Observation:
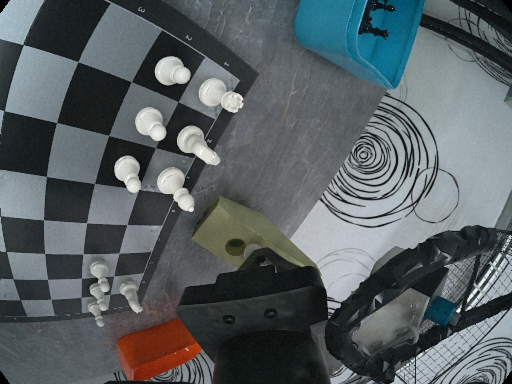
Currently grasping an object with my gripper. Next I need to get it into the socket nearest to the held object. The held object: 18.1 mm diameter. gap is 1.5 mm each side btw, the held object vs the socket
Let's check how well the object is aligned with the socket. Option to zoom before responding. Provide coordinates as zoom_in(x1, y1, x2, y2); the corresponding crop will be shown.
zoom_in(190, 200, 290, 300)
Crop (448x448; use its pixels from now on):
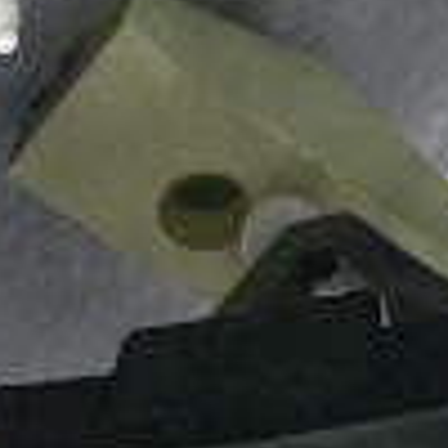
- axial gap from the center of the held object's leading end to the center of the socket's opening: 6 mm
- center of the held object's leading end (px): (276, 232)
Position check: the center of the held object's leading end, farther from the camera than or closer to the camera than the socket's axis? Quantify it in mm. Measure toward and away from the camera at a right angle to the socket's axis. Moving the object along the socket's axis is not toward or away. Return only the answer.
2 mm farther
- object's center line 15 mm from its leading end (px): (311, 257)
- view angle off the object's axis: 37°
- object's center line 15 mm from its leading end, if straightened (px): (280, 273)
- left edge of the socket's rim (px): (157, 214)
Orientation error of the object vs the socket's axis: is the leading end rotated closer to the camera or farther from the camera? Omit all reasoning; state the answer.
farther
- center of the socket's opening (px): (205, 213)
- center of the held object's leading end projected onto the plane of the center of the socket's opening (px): (274, 216)
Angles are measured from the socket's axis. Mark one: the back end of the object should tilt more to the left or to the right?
left
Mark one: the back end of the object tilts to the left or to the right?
right
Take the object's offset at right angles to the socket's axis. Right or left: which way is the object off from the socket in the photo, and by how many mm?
Right, 15 mm
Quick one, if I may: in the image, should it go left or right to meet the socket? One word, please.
left
